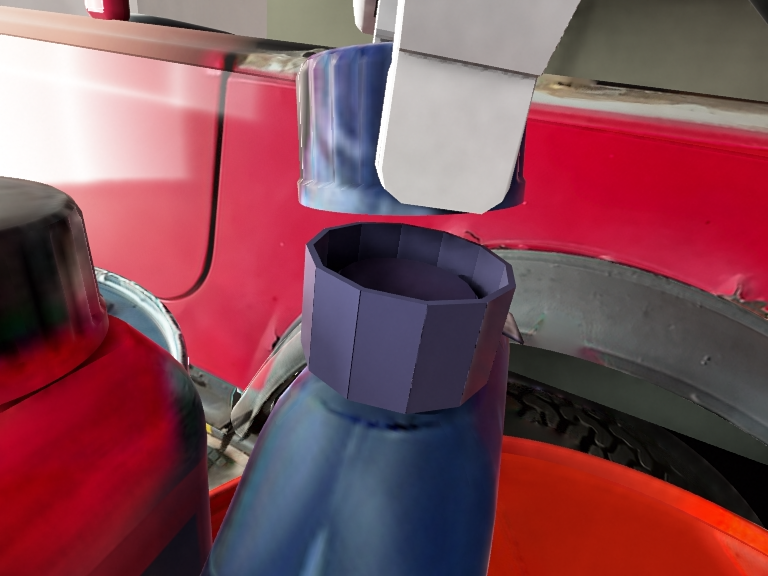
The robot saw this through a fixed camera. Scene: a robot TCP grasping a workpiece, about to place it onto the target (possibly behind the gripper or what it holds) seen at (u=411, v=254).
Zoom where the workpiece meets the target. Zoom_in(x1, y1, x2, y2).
zoom_in(240, 70, 590, 420)
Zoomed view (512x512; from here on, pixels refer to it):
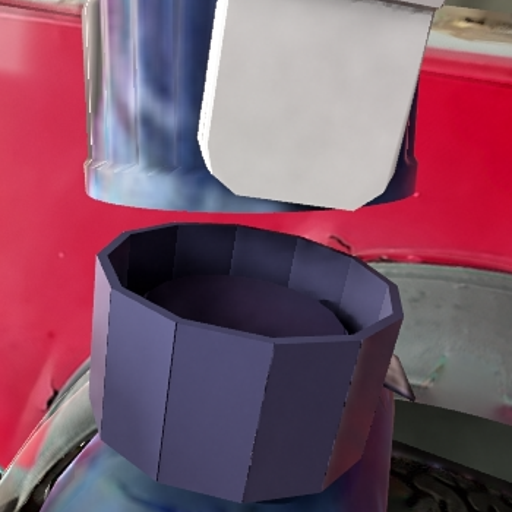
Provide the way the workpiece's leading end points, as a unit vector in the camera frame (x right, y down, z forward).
[0.01, 0.94, 0.33]
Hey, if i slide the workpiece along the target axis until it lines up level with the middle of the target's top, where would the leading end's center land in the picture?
(239, 239)
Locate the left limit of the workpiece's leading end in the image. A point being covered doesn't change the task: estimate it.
(92, 186)
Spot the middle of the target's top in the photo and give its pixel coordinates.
(251, 270)
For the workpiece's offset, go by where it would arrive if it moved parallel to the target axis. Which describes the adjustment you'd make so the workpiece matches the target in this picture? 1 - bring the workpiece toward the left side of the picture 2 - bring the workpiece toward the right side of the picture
2
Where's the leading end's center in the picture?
(248, 186)
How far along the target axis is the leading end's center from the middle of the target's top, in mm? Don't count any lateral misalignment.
9 mm
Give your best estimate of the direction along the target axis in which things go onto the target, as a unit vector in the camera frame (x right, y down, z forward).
[-0.13, 0.89, 0.43]
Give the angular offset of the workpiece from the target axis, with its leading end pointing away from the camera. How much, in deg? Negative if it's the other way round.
-6
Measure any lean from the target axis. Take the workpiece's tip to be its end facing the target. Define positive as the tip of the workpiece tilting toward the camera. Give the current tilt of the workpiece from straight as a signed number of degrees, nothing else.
6
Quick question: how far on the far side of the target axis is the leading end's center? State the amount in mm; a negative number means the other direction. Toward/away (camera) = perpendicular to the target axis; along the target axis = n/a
13
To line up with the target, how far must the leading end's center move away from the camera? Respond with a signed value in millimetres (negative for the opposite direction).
-13
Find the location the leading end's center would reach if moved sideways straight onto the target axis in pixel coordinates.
(261, 210)
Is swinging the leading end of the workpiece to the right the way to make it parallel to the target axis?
no
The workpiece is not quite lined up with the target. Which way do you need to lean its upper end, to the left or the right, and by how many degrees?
To the right, 9°
